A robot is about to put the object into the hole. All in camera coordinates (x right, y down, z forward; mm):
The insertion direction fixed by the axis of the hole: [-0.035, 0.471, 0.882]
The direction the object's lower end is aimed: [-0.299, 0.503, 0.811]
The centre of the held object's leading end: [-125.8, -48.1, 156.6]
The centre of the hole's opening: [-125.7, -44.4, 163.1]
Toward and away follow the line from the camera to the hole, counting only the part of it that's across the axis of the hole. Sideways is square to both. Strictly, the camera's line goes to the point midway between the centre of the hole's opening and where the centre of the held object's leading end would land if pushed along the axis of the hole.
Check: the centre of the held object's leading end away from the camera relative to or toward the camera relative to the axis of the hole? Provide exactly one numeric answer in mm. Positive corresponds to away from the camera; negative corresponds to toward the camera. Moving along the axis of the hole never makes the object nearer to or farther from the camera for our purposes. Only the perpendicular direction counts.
+0.4
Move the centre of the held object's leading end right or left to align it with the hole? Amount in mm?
right, 0.1 mm
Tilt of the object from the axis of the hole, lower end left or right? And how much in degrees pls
left, 13°
